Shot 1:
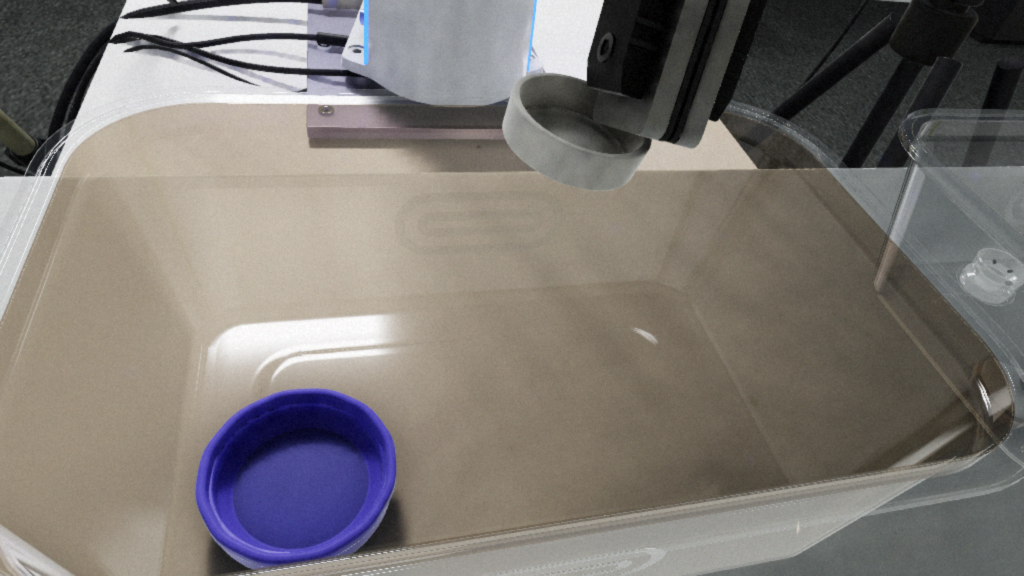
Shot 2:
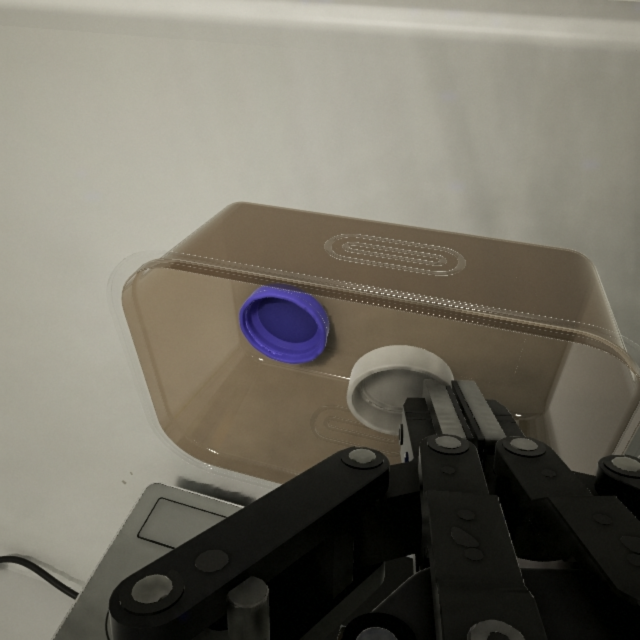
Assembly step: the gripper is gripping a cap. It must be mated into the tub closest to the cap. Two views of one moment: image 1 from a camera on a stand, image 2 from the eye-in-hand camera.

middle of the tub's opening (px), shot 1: [526, 248]
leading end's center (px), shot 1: [568, 146]
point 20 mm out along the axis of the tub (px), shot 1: [545, 158]
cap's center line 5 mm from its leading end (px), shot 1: [577, 127]
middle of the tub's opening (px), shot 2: [351, 421]
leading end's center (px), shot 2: [401, 380]
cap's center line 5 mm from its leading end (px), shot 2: [400, 393]
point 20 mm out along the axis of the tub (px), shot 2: [334, 469]
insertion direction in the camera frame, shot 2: [0.30, -0.63, 0.72]
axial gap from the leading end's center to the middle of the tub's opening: 3 mm
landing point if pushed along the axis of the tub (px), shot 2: [403, 373]
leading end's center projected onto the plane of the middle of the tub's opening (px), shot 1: [565, 159]

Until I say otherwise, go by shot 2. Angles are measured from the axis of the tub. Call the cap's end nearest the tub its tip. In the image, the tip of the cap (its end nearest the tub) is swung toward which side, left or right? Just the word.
left

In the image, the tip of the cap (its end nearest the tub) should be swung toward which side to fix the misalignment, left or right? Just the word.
right

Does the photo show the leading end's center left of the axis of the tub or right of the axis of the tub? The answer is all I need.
right

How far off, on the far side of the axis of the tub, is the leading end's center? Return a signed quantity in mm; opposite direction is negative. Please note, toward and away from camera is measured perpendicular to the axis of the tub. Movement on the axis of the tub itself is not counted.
-30

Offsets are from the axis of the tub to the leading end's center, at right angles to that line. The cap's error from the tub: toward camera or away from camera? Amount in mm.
Toward camera, 30 mm.

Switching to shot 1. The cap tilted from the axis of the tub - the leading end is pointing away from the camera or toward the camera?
toward
